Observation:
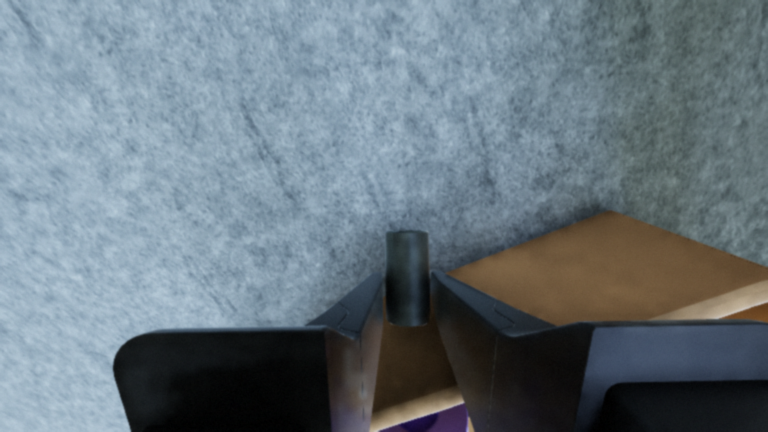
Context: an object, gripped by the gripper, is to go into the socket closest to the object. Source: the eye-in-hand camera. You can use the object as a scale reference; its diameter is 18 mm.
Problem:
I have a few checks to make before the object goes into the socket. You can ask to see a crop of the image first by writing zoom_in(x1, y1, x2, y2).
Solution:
zoom_in(190, 92, 530, 432)
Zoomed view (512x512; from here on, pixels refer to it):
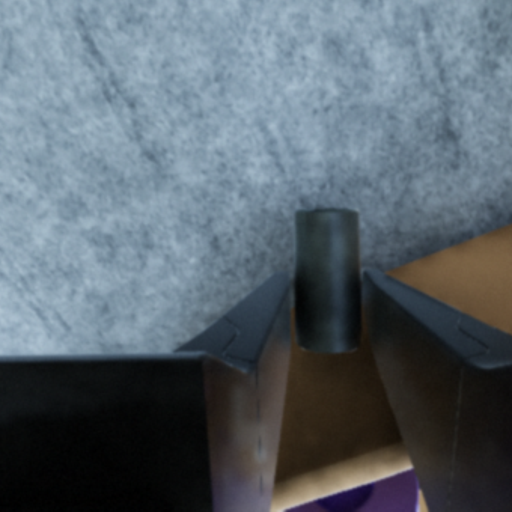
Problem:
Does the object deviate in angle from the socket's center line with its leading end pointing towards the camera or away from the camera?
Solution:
towards
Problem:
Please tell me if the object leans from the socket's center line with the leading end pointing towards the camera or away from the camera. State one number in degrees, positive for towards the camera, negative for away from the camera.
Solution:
22
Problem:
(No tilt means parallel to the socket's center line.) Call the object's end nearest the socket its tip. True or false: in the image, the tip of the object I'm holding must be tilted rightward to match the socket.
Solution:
True
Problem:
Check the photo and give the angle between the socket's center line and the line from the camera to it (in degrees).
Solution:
33
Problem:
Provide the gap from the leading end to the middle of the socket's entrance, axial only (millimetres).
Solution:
52.9
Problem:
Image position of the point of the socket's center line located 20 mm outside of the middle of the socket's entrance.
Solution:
(334, 428)
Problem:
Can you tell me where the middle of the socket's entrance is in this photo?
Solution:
(339, 473)
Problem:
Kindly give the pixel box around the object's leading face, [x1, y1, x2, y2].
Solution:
[295, 331, 362, 356]
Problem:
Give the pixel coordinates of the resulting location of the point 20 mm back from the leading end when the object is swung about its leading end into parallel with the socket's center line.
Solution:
(322, 279)
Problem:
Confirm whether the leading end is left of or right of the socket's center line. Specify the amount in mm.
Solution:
0.5 mm right
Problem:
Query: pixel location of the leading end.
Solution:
(328, 342)
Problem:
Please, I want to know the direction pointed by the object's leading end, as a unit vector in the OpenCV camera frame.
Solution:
[0.01, 1.00, -0.04]
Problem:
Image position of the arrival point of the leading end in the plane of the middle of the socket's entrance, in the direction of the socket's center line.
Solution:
(341, 474)
